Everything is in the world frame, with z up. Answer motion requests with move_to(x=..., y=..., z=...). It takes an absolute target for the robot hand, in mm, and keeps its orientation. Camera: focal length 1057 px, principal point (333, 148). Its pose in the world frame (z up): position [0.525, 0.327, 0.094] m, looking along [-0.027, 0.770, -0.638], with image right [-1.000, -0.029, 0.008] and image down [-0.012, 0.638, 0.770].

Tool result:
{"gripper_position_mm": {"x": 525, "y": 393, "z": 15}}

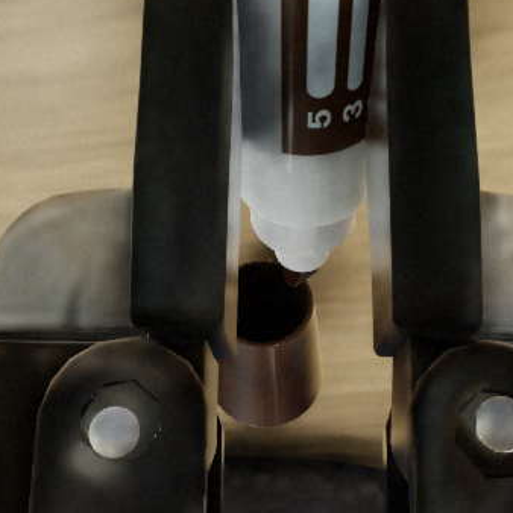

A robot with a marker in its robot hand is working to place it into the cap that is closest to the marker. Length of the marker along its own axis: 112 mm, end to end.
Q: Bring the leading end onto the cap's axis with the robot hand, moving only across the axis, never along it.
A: move_to(x=531, y=393, z=4)
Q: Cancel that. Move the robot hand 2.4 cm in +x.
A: move_to(x=549, y=393, z=15)
